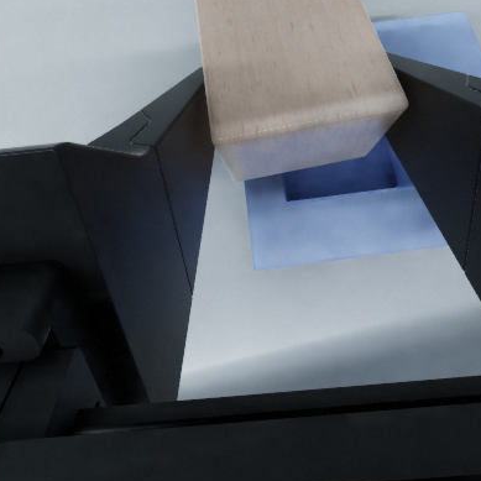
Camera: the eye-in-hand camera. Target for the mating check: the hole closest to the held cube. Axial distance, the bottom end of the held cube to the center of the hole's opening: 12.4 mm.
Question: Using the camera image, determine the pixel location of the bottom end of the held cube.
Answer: [284, 104]
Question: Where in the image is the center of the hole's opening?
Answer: [339, 123]
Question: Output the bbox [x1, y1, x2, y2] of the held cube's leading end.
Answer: [215, 40, 367, 183]
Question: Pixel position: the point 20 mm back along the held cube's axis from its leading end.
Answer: [285, 80]
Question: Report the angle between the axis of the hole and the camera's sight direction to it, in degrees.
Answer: 15.1 degrees
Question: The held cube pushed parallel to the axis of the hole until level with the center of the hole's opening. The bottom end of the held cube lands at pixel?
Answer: [282, 111]
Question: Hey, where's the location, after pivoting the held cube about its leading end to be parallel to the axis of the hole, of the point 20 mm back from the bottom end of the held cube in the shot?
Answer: [287, 90]
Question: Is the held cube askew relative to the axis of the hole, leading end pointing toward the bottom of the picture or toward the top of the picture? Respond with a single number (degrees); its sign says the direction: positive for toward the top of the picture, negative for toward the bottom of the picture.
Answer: -9.0
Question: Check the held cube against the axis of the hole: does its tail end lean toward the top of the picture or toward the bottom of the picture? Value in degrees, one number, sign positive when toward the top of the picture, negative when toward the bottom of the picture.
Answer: 9.0
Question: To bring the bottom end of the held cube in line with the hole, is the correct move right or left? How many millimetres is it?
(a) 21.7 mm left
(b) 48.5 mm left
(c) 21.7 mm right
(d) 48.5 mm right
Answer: c
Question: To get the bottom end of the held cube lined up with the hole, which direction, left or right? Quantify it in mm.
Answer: right, 21.7 mm
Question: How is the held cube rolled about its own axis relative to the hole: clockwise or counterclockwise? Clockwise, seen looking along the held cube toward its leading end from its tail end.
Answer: counterclockwise
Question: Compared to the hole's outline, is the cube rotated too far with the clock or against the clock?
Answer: against
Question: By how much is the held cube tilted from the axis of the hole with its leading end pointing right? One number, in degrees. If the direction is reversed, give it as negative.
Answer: 1.4
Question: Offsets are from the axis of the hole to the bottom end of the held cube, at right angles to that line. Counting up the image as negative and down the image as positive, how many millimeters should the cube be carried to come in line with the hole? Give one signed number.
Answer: +4.8 mm
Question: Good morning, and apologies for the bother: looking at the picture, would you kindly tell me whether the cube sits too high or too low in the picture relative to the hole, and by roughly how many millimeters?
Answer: Too high, by 4.8 mm
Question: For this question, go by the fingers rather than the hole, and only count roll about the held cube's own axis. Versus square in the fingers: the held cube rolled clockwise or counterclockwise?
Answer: counterclockwise
